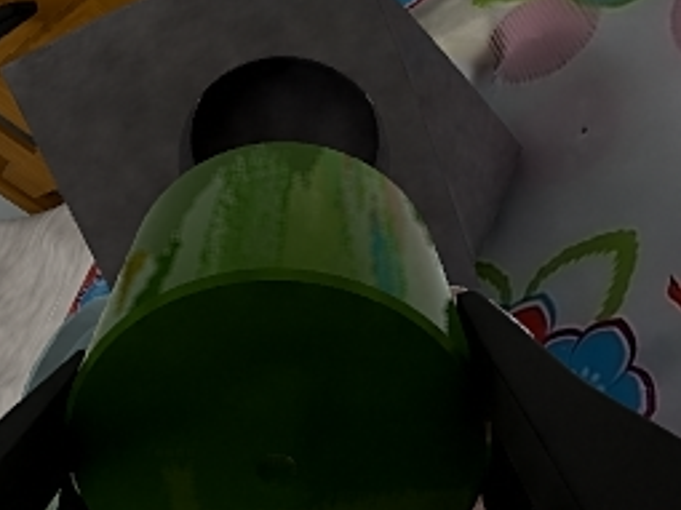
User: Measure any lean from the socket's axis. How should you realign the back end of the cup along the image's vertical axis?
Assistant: Tilt it up
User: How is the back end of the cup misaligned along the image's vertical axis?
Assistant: Tilted down
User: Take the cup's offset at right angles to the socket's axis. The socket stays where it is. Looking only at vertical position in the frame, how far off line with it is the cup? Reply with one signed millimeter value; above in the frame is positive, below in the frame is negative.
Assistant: -6.7 mm
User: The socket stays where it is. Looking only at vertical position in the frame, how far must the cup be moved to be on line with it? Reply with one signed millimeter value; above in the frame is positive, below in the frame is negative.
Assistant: +6.7 mm
